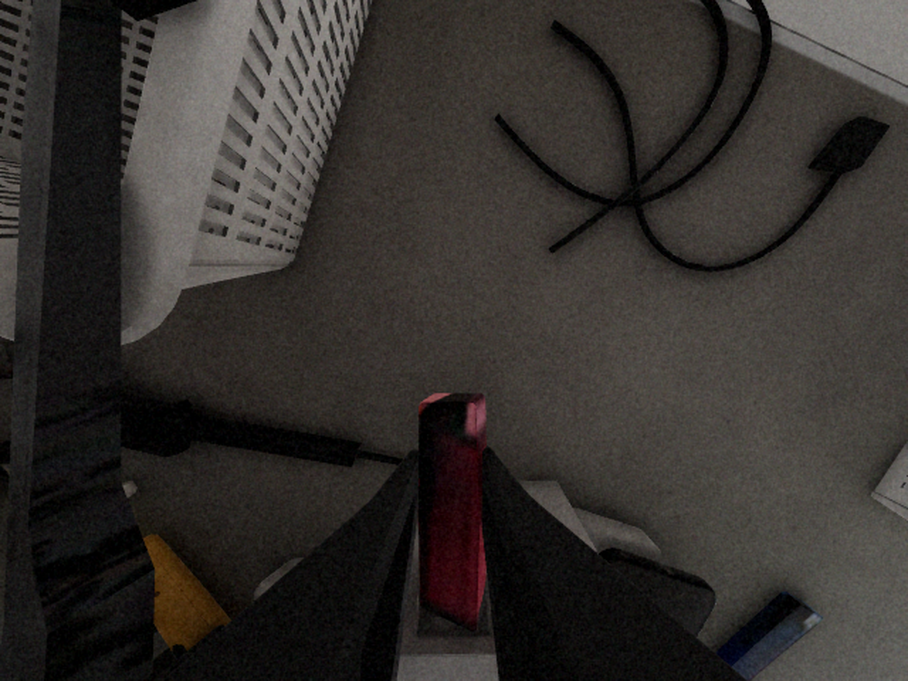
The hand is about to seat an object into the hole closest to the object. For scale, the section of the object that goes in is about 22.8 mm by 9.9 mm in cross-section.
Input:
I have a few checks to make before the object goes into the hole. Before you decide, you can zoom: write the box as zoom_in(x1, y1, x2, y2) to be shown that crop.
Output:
zoom_in(310, 361, 630, 681)
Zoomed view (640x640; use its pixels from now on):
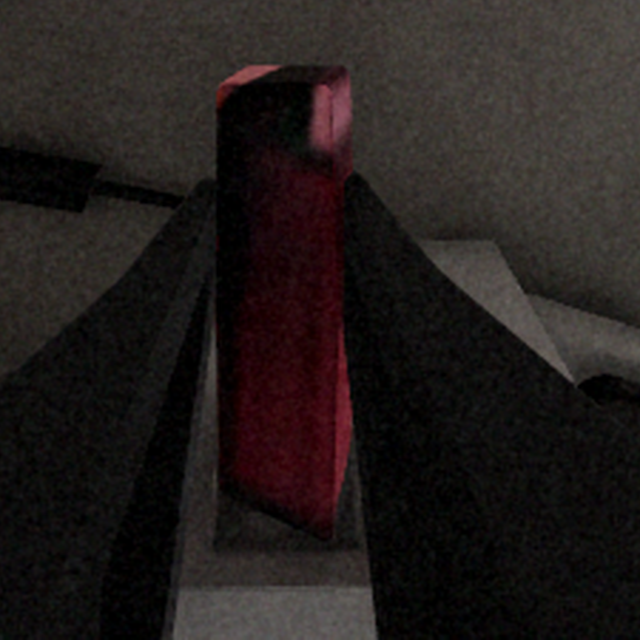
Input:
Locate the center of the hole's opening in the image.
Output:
[284, 505]
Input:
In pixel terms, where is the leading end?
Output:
[284, 495]
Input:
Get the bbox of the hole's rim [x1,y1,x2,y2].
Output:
[204, 464, 365, 552]
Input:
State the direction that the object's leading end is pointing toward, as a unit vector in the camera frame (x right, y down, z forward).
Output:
[0.01, 0.99, 0.14]
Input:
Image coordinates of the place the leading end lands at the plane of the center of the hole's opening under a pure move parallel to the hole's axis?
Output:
[284, 516]
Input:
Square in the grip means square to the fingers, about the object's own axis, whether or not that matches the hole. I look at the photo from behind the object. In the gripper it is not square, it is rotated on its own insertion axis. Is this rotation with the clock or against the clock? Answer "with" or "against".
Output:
with
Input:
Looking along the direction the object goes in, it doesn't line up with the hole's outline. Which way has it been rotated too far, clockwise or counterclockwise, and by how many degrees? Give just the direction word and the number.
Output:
clockwise 24
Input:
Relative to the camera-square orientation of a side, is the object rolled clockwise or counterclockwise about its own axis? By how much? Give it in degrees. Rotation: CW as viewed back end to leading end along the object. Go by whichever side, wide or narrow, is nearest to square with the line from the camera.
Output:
25° clockwise
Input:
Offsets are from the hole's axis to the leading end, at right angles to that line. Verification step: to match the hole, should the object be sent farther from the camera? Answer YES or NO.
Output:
YES
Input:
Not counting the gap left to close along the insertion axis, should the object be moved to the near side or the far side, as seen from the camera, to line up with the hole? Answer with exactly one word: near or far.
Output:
far
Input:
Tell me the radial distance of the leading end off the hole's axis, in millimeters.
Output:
2
